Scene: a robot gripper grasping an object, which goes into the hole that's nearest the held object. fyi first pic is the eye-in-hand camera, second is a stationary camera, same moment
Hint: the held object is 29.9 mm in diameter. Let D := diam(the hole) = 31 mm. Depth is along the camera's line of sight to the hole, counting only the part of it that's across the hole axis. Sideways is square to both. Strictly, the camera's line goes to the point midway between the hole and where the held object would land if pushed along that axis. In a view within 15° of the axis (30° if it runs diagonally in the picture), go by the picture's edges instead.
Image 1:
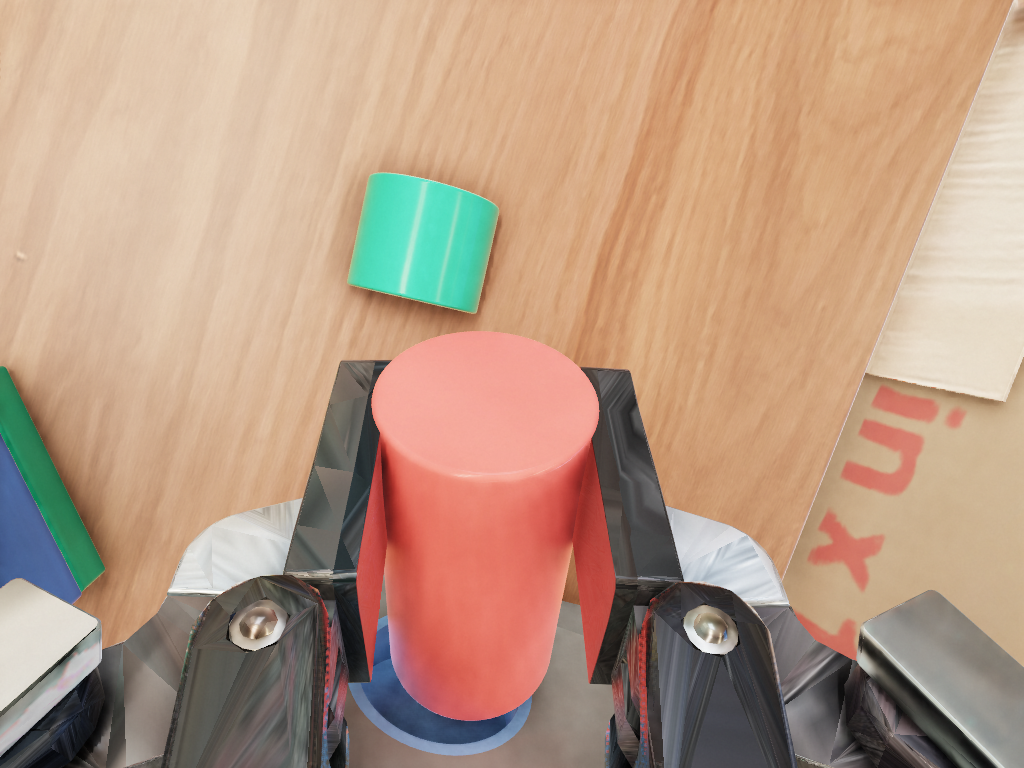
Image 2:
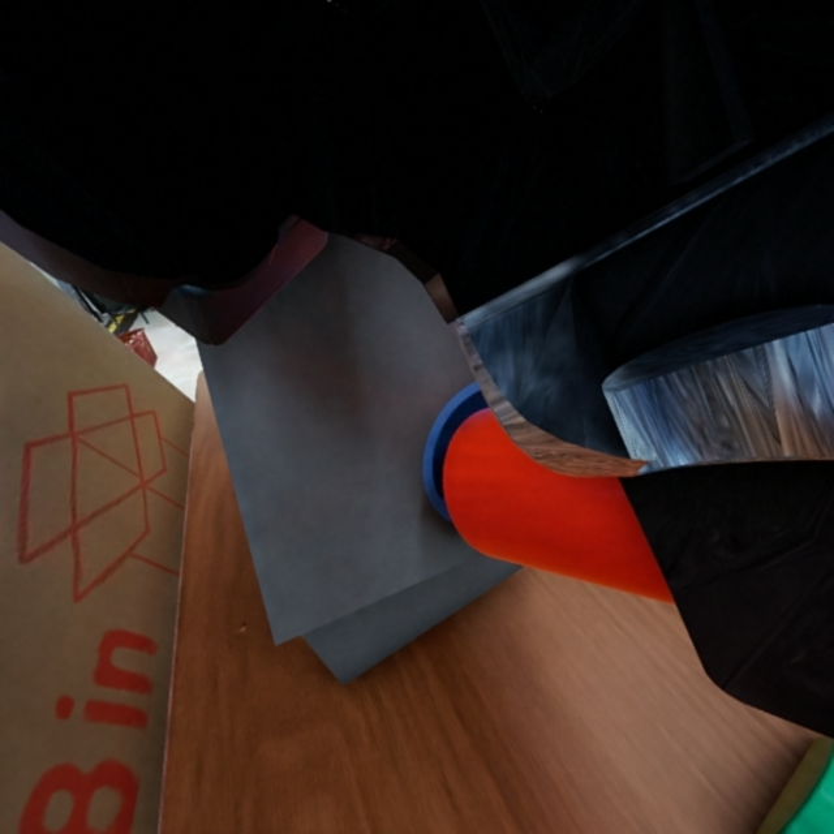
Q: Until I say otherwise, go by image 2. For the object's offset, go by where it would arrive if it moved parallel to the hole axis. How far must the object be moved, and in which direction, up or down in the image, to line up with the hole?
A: 4 mm up

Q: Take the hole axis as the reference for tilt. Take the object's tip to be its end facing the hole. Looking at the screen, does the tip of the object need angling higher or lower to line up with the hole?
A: Higher

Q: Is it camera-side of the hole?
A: Yes.

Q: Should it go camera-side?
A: No.

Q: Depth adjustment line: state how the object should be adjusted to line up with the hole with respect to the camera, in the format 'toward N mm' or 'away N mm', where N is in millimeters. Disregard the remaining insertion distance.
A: away 1 mm
